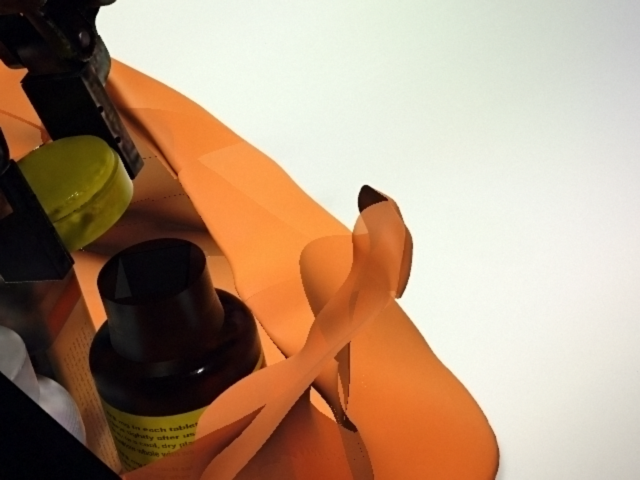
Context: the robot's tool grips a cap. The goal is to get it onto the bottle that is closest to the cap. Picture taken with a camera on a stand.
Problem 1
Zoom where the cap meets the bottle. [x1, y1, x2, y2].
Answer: [0, 40, 350, 390]
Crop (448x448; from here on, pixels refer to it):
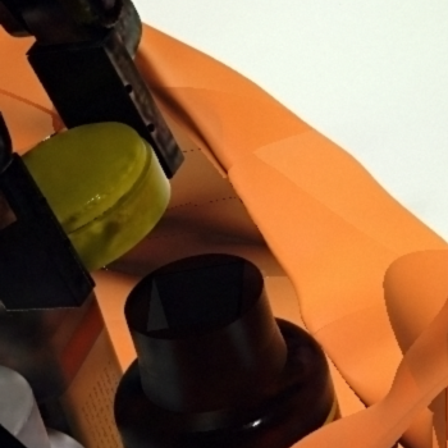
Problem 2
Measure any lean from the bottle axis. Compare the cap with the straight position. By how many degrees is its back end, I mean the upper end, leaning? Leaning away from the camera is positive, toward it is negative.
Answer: +3°
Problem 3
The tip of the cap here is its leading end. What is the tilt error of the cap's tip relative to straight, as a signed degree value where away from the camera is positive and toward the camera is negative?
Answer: -3°
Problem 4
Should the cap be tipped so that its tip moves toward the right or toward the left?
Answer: Its tip should move toward the left.
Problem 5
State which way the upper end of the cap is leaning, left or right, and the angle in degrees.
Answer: Left, 12 degrees
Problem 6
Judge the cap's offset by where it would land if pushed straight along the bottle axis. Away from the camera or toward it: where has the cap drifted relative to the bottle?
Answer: Away from it
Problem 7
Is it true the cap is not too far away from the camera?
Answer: No
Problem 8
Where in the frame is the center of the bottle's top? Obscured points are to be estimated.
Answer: (193, 295)
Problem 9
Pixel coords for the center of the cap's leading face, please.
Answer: (88, 225)
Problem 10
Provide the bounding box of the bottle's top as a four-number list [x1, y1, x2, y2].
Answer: [124, 253, 263, 339]
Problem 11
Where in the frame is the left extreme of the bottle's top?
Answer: (123, 316)
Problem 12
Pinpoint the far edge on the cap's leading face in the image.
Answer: (78, 184)
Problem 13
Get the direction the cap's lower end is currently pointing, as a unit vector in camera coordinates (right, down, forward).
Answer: [0.40, 0.76, 0.52]
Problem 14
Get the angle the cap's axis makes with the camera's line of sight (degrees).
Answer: 63°
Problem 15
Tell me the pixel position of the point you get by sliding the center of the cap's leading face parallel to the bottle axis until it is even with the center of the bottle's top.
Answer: (109, 289)
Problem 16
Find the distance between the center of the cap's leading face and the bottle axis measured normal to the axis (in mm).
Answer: 21 mm
